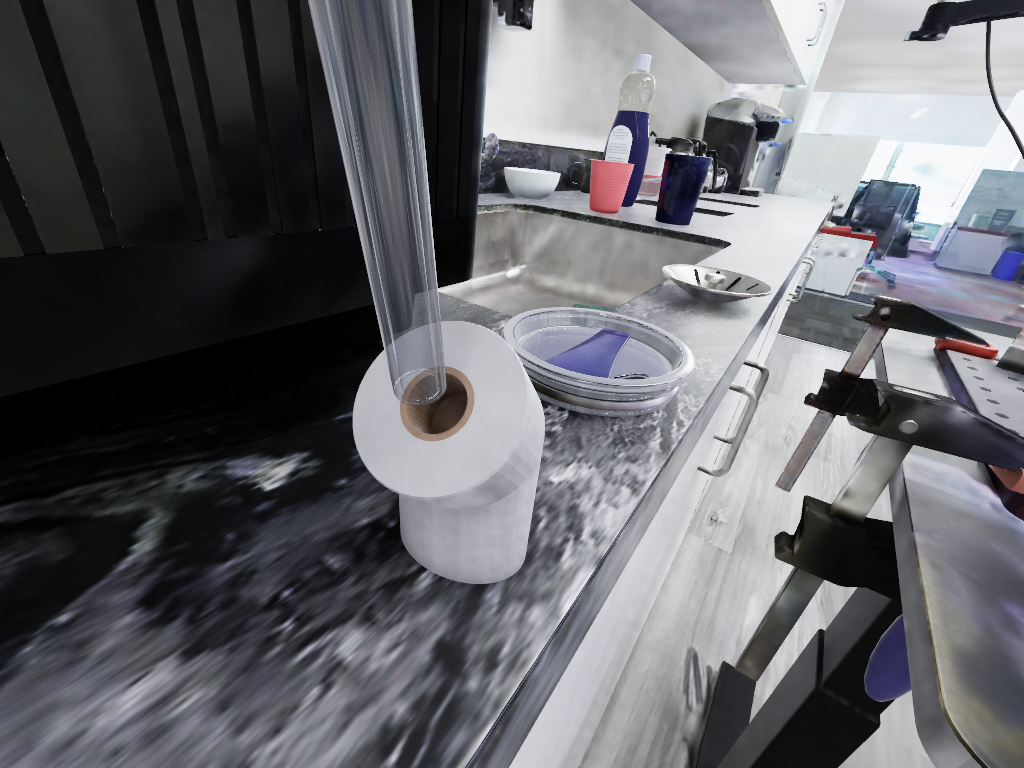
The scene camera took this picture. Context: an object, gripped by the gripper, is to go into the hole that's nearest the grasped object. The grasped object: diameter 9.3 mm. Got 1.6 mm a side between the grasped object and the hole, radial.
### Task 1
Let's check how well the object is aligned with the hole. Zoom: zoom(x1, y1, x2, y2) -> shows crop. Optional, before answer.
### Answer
zoom(270, 170, 550, 450)
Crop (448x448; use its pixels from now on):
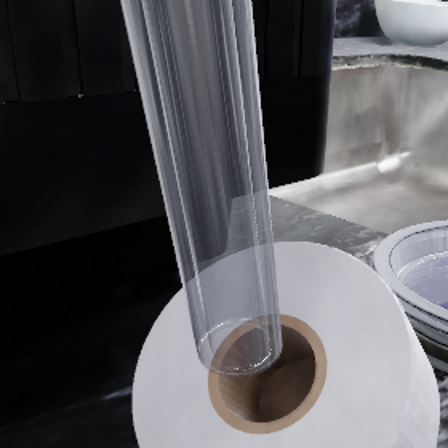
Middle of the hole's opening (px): (266, 372)
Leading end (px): (240, 346)
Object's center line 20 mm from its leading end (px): (216, 192)
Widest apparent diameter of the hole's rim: 105 px
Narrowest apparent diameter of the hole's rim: 90 px
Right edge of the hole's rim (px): (316, 368)
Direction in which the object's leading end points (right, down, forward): [-0.04, 0.70, 0.71]
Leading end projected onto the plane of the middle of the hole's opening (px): (264, 367)
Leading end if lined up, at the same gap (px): (242, 351)

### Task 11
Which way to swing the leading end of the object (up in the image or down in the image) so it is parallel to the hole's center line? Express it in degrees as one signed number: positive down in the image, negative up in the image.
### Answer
-23

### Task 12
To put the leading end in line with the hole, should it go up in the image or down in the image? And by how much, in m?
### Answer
Down, 0.0006 m

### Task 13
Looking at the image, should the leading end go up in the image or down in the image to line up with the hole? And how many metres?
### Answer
Down, 0.0006 m

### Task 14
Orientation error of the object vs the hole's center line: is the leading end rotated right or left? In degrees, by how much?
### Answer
Left, 14°
